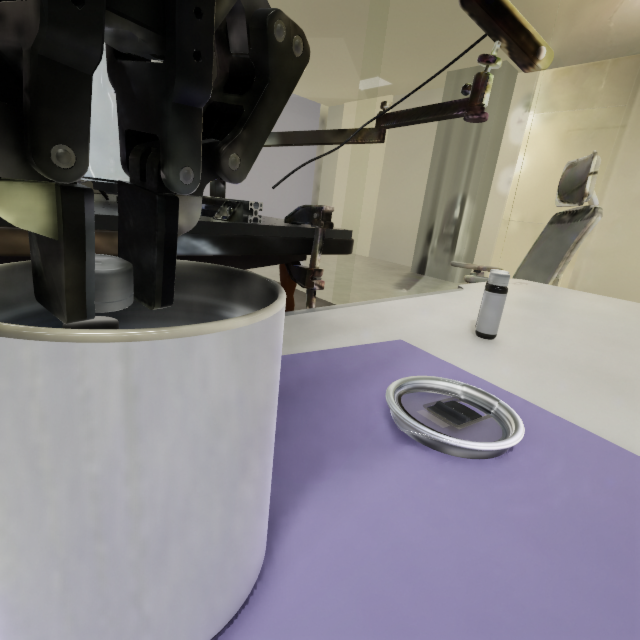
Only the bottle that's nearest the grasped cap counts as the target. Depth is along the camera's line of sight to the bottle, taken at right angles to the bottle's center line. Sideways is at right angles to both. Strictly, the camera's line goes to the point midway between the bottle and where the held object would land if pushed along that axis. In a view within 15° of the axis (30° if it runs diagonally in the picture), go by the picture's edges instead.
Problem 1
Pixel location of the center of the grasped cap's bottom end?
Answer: (97, 300)
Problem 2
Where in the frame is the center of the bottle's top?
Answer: (91, 323)
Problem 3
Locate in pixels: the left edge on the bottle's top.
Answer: (62, 325)
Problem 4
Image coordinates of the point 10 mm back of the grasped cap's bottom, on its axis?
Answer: (96, 272)
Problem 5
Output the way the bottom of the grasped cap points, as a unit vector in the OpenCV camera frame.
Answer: [-0.20, 0.91, 0.36]
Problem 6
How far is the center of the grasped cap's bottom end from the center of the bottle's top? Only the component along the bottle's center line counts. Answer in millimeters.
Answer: 7.4 mm
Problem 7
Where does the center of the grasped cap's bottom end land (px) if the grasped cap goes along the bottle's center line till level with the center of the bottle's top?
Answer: (99, 321)
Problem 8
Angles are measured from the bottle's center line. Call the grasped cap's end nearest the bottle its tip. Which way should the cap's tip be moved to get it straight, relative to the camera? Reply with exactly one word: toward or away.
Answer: toward
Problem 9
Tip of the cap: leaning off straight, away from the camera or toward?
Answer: Away
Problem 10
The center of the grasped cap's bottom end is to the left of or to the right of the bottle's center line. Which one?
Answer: Right
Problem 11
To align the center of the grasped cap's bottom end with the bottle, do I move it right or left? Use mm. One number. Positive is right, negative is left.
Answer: -2.2
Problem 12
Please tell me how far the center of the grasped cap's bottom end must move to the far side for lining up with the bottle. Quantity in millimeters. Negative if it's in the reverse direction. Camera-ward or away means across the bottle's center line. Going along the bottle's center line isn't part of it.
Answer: -1.4
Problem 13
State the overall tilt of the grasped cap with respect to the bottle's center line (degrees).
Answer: 6.7 deg
